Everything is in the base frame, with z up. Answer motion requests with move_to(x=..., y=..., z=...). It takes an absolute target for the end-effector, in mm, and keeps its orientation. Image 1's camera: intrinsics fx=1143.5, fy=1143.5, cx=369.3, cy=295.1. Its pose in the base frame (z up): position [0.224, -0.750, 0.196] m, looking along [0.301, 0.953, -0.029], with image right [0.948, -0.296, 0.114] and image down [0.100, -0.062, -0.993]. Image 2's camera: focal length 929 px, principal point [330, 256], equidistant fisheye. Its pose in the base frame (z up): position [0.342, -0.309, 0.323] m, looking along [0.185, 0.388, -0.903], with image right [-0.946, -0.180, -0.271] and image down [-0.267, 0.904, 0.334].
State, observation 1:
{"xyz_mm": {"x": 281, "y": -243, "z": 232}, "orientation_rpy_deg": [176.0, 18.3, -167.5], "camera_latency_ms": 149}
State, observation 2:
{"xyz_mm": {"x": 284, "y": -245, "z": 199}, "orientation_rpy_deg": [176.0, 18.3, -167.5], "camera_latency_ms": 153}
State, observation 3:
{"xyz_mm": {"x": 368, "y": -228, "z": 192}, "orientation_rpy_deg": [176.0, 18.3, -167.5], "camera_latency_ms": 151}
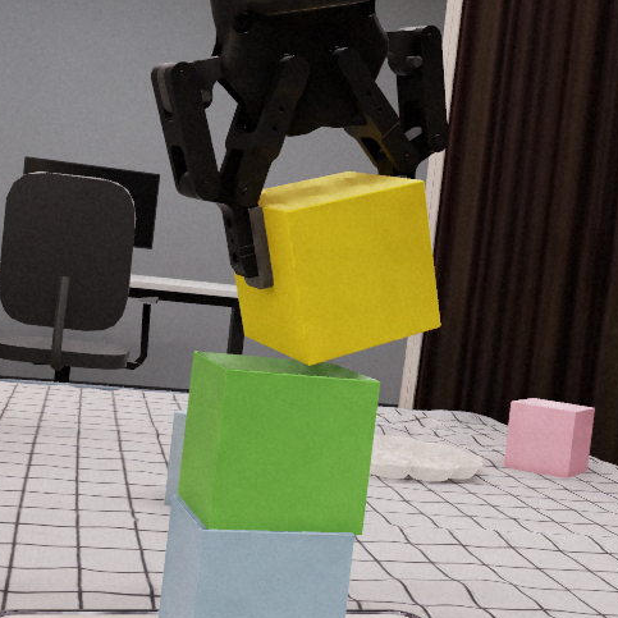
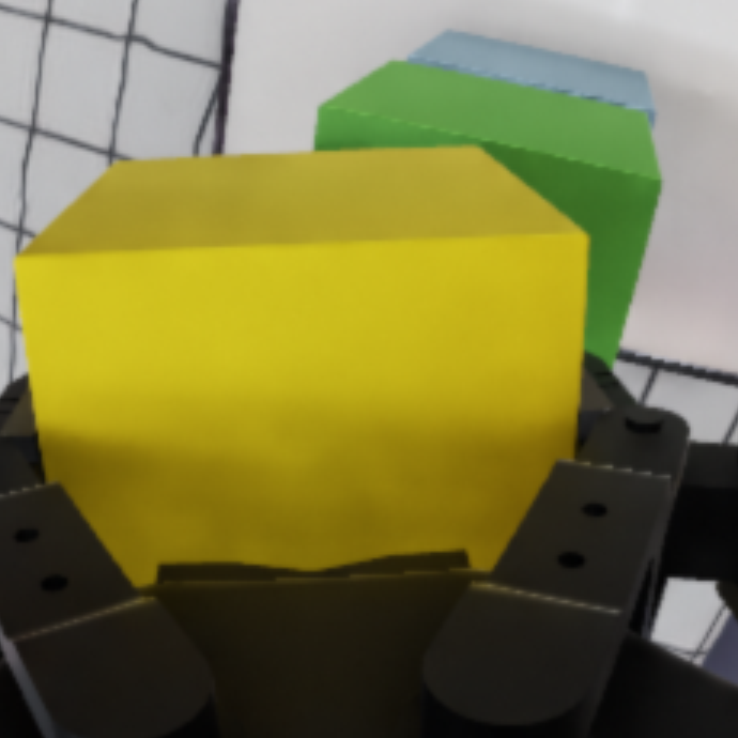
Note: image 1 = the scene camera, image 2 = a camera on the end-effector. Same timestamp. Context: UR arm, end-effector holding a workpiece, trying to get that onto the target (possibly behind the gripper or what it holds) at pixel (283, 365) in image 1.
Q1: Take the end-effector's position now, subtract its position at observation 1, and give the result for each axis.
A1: {"x": 87, "y": 15, "z": -40}

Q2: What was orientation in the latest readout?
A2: [176.0, 18.3, -167.5]

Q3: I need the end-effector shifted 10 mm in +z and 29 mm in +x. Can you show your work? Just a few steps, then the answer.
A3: Now at {"x": 368, "y": -228, "z": 192}
Move by {"x": 29, "y": 0, "z": 10}
x: 368 + 29 = 397
y: -228 + 0 = -228
z: 192 + 10 = 202
=> move_to(x=397, y=-228, z=202)
